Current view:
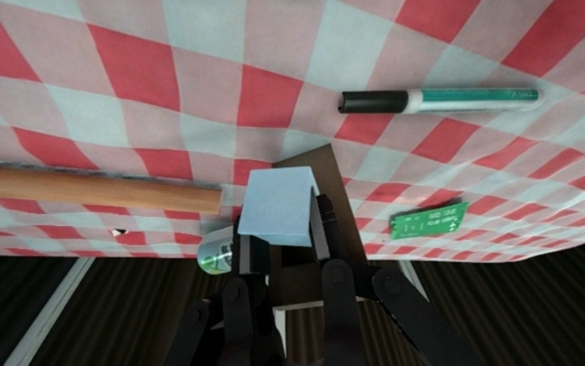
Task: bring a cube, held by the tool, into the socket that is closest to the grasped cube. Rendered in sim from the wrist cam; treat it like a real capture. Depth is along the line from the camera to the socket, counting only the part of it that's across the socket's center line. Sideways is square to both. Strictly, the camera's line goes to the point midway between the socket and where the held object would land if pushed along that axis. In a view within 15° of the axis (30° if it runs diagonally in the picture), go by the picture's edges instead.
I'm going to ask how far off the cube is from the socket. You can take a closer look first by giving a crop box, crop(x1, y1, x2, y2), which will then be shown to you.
crop(230, 150, 370, 290)
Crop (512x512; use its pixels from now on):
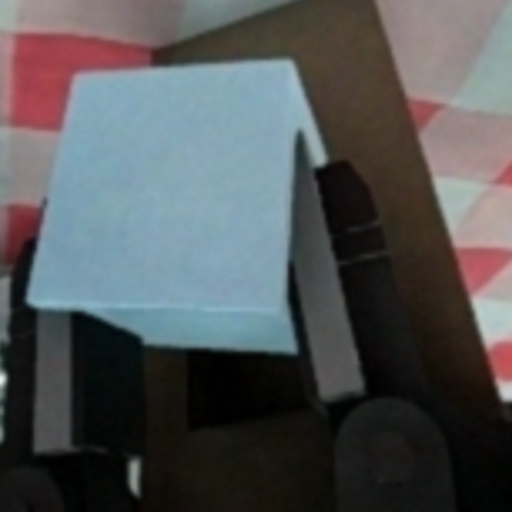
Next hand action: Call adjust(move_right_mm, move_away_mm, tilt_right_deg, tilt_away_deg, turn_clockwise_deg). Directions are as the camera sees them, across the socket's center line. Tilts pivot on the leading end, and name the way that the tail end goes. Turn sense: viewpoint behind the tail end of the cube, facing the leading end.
adjust(1.9, -10.2, 1, 14, -13)
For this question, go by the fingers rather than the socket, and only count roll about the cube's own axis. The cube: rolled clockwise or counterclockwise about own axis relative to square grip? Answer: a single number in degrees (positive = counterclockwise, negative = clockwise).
-13.8
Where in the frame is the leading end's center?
(229, 247)
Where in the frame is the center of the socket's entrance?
(283, 298)
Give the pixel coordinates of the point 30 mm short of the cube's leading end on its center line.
(175, 188)
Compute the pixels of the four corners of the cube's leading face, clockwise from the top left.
(153, 159), (327, 154), (322, 355), (126, 345)
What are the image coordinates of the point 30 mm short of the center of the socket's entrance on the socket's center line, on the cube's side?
(218, 216)
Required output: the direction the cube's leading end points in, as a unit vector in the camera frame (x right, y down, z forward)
[0.26, 0.44, 0.86]
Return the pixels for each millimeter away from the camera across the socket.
4.9
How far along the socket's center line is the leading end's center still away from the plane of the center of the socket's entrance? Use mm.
8.5 mm
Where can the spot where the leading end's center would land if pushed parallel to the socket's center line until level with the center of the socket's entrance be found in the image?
(246, 268)
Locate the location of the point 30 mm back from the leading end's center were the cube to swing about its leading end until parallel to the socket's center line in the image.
(154, 155)
